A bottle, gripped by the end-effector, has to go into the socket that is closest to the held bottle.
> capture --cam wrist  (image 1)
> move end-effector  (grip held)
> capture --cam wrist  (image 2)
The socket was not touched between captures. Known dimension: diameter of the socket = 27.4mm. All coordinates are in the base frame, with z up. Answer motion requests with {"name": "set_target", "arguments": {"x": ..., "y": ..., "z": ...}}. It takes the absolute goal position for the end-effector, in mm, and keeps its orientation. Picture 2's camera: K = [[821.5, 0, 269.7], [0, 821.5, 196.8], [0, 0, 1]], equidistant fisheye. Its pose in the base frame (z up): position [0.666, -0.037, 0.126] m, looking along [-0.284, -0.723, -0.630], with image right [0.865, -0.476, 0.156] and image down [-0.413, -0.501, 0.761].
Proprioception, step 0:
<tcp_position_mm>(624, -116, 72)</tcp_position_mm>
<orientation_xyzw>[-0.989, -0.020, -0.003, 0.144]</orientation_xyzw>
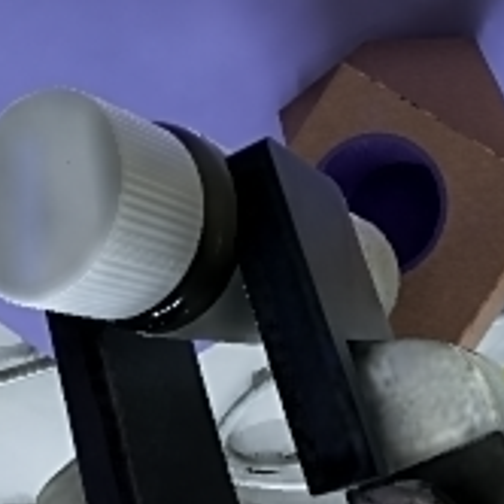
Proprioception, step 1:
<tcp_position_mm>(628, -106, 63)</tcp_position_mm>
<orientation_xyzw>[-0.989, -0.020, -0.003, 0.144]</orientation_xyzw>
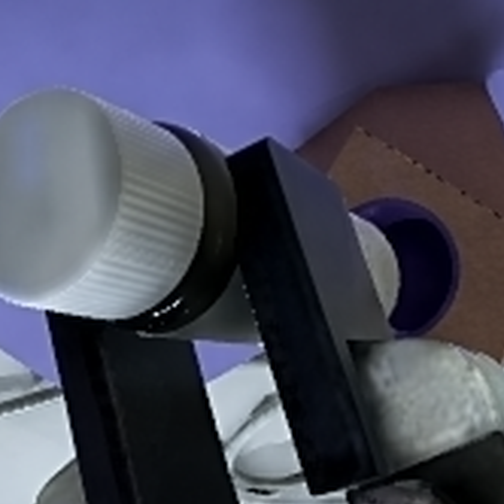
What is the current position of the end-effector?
(628, -106, 63)
